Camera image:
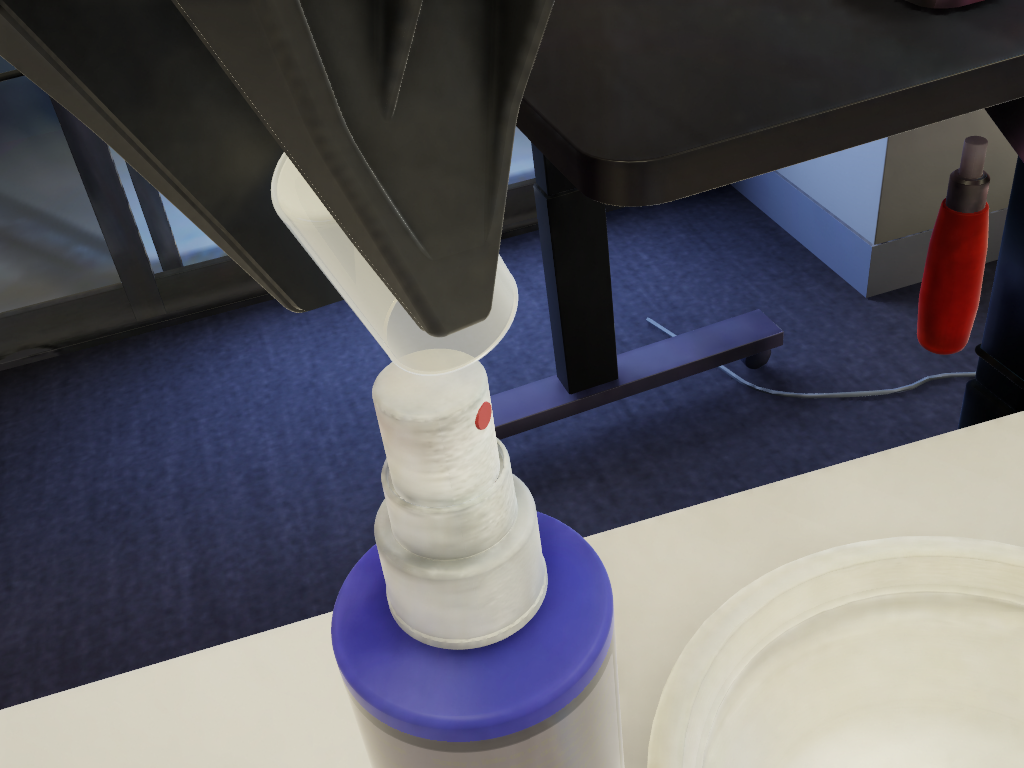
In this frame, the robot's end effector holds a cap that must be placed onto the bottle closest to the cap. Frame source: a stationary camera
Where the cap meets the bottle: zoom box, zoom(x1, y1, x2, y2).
zoom(270, 220, 560, 510)
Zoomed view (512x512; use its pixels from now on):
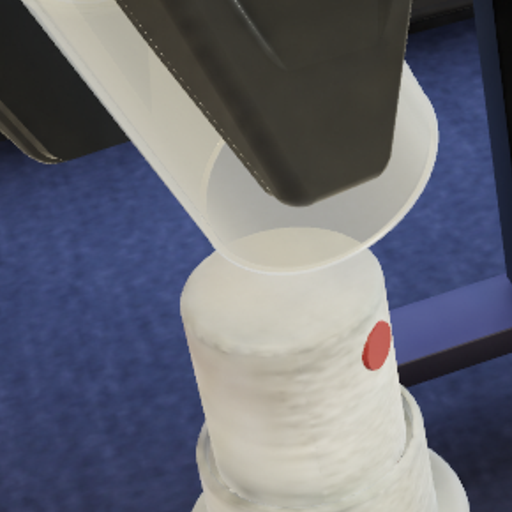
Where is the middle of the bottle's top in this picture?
(280, 282)
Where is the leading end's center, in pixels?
(316, 167)
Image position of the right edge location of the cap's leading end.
(436, 117)
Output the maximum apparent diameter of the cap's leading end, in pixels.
260 px
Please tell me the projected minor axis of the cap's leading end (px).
184 px
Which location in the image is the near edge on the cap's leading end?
(346, 261)
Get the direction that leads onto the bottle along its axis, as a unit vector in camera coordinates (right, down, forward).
[0.11, 0.79, 0.61]
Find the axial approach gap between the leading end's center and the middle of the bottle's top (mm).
6 mm
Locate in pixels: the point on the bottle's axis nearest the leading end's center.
(268, 223)
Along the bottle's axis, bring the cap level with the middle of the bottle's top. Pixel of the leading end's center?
(327, 225)
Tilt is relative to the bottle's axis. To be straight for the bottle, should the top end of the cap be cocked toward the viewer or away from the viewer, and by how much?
Away from the viewer, 14°
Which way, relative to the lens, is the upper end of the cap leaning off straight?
Toward the lens
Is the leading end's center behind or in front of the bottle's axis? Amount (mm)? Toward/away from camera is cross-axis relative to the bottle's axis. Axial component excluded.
behind, 7 mm
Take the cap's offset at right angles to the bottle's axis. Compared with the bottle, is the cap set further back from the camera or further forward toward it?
Further back
